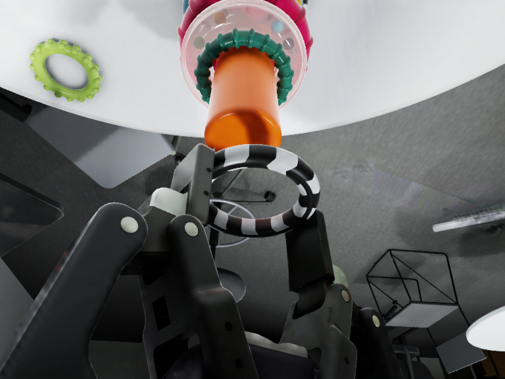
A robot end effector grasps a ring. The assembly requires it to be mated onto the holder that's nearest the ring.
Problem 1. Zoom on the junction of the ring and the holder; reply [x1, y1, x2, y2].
[190, 60, 390, 260]
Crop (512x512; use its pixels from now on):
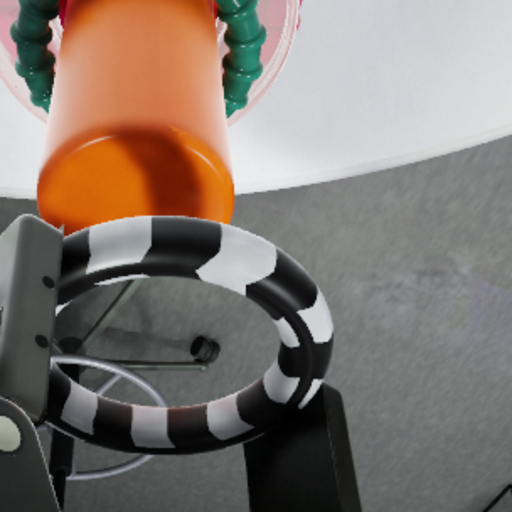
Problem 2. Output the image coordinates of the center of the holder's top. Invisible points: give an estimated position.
[135, 212]
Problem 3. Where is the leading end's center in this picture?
[162, 327]
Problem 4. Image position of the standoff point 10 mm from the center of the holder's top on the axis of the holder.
[134, 246]
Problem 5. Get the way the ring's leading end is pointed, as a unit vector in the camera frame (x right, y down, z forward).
[0.01, -0.76, 0.65]
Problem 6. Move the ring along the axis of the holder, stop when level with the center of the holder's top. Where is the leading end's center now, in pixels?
[162, 222]
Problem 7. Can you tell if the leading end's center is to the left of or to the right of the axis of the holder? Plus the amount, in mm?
right, 5.6 mm
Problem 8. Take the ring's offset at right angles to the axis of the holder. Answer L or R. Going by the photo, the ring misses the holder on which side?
R
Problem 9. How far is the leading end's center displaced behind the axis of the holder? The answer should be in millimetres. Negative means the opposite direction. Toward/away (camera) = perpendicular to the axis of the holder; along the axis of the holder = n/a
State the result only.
2.7
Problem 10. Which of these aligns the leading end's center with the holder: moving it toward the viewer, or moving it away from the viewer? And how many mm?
toward, 2.7 mm
